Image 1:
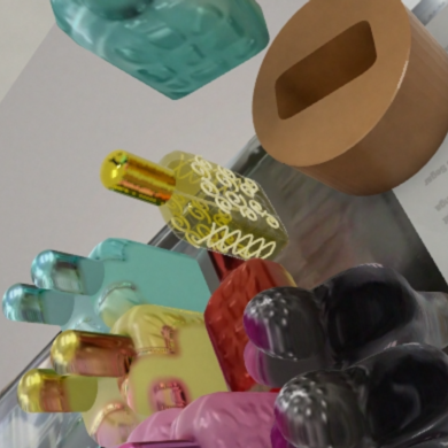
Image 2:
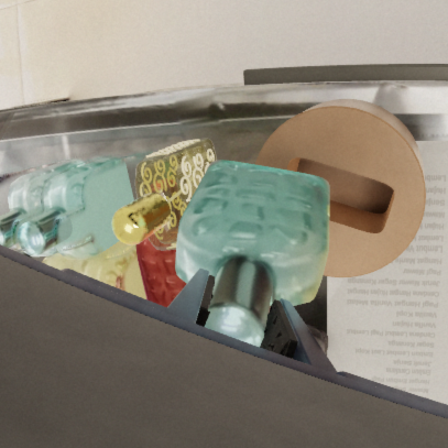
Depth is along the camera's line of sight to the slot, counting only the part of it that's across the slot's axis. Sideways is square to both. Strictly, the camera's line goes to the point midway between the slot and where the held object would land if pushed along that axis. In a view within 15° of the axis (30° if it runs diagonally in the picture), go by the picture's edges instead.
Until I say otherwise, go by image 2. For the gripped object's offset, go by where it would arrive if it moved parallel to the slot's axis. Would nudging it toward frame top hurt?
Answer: Yes
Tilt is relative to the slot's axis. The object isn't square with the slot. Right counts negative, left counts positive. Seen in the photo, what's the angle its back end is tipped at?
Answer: -9°
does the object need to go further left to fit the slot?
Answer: no
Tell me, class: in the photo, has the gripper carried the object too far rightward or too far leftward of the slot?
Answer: It has carried it too far leftward.
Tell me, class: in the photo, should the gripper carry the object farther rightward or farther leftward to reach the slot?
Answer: It should carry it farther rightward.
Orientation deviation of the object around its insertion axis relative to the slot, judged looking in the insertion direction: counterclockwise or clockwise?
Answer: counterclockwise
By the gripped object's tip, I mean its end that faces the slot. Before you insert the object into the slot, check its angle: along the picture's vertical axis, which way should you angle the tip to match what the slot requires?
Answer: Down
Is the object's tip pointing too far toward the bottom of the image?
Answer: No
